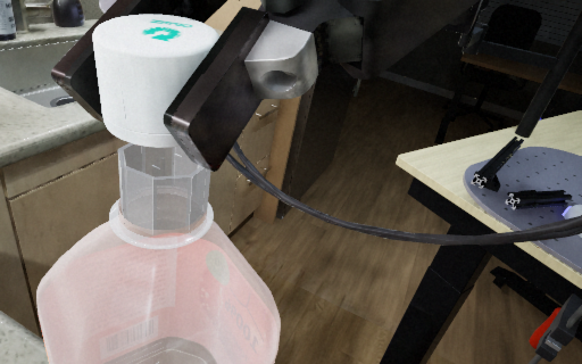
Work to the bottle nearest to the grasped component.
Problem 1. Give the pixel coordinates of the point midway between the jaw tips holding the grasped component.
(132,127)

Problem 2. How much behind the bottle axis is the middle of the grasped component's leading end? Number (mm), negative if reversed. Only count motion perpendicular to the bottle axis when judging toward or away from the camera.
+0.1

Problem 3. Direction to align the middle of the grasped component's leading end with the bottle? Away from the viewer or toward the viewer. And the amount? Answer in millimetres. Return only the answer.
0.1 mm toward

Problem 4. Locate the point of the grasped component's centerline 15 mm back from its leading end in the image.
(162,64)

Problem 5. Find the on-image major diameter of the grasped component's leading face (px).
121

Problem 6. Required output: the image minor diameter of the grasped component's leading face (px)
58

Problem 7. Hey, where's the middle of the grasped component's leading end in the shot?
(167,116)

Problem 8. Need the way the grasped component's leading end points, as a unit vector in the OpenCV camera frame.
[-0.12, 0.78, 0.62]

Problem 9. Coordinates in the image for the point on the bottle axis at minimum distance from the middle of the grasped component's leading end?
(166,116)

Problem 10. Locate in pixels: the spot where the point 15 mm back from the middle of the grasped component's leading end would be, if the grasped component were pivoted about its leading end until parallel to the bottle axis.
(168,63)

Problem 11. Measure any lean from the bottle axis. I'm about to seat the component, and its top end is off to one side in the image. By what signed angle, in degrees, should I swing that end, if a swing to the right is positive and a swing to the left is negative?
6°

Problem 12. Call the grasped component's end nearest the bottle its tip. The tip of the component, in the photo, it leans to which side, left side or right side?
right

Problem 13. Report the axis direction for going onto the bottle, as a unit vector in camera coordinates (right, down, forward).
[-0.19, 0.83, 0.52]

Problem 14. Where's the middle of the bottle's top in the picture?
(165,155)

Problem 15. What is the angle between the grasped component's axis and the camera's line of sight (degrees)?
61

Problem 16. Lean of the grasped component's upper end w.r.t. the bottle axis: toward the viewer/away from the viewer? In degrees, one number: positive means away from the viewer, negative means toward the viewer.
-5

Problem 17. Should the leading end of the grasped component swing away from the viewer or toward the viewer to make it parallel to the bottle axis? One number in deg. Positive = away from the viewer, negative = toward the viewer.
-5

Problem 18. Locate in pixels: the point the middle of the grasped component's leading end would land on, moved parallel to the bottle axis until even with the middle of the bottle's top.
(166,155)

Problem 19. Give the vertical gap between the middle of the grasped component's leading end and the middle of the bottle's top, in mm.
12.8

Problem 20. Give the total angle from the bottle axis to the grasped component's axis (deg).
8
